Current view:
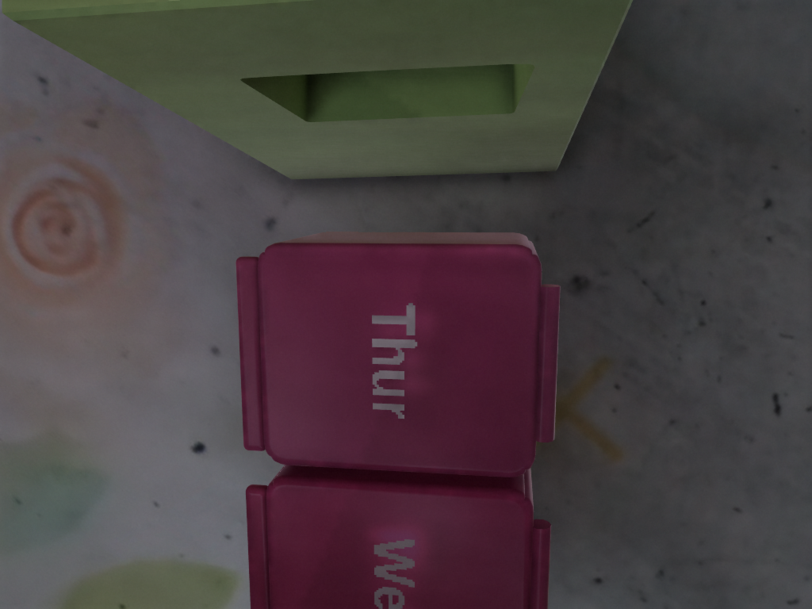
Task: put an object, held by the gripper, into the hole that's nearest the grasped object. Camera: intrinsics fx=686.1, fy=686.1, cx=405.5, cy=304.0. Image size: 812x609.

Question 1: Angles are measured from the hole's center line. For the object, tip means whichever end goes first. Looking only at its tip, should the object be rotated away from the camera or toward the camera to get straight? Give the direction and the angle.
Away from the camera, 9°

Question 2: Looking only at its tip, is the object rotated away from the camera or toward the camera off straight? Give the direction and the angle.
Toward the camera, 9°

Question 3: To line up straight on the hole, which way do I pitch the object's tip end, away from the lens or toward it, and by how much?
Away from the lens, 9°

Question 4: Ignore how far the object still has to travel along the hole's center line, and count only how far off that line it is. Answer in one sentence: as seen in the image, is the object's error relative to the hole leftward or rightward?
Its error is rightward.

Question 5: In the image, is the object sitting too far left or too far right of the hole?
Right

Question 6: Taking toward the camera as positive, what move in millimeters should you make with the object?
-11.9 mm

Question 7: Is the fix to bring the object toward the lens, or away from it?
Away from the lens, 11.9 mm.

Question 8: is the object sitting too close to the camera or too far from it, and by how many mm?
too close to the camera, 11.9 mm
